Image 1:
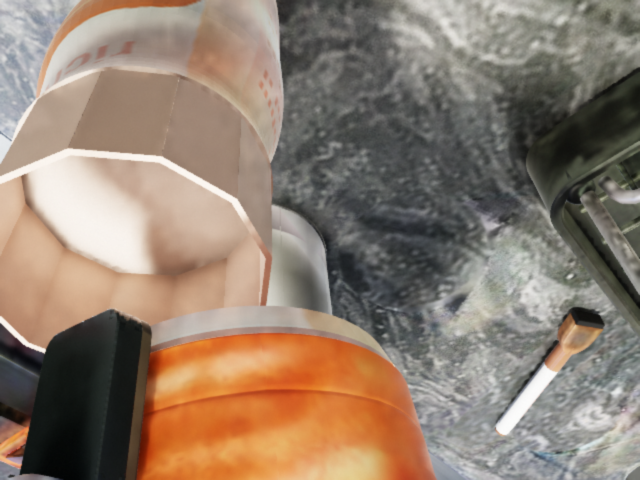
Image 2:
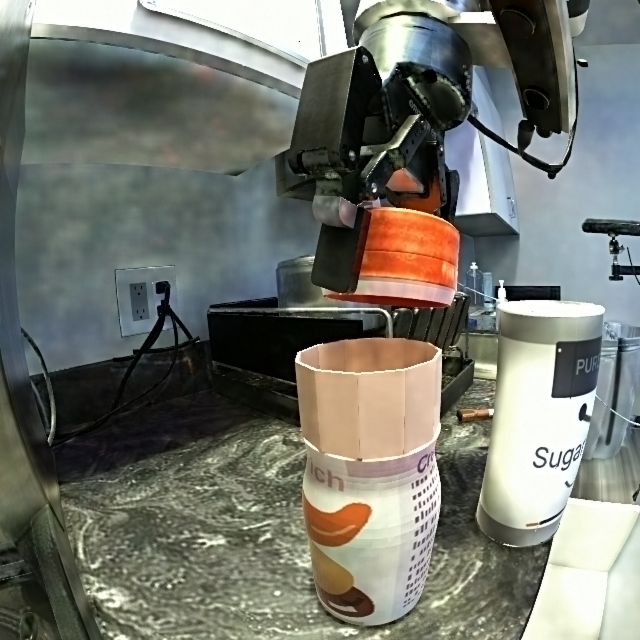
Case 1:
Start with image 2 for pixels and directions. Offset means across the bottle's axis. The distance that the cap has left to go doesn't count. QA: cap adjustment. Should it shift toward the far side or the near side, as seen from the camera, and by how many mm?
Near side, 28 mm
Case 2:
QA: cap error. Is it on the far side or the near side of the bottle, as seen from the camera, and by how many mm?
Far side, 28 mm
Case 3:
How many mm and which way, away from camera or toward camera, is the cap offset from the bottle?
28 mm away from the camera.
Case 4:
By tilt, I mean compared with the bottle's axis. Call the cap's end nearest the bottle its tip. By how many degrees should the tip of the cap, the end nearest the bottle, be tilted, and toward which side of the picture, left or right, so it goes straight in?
7° to the right
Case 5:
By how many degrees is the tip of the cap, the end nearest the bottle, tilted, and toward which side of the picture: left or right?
7° to the left
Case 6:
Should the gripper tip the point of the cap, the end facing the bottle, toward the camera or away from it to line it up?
Away from it
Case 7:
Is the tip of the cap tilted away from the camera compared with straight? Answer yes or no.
no
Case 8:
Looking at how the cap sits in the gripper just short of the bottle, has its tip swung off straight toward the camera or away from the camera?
Its tip has swung 8° toward the camera.
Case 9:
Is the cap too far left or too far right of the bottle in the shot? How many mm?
Right, 10 mm
